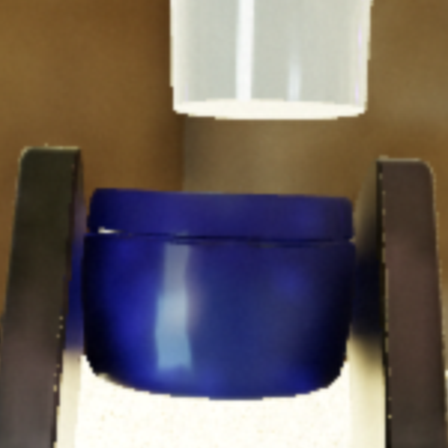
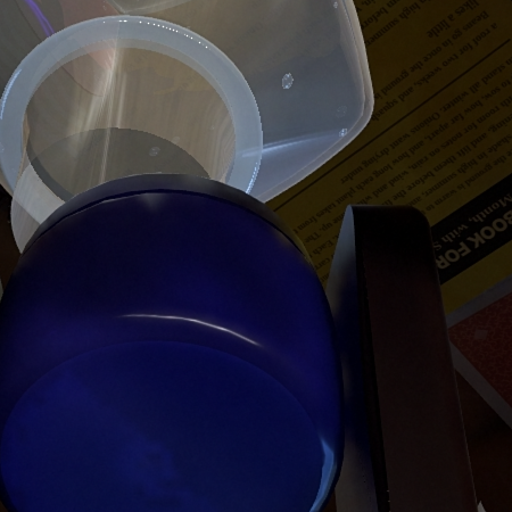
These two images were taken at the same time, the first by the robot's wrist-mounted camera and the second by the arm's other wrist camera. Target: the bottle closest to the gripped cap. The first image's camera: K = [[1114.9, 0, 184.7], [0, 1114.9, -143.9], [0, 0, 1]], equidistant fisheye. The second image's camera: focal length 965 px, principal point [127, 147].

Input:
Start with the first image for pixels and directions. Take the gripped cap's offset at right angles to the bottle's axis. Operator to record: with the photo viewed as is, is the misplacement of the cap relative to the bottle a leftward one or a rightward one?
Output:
Leftward
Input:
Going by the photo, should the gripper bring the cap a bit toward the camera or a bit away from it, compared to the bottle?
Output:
A bit away from the camera, 3 mm.
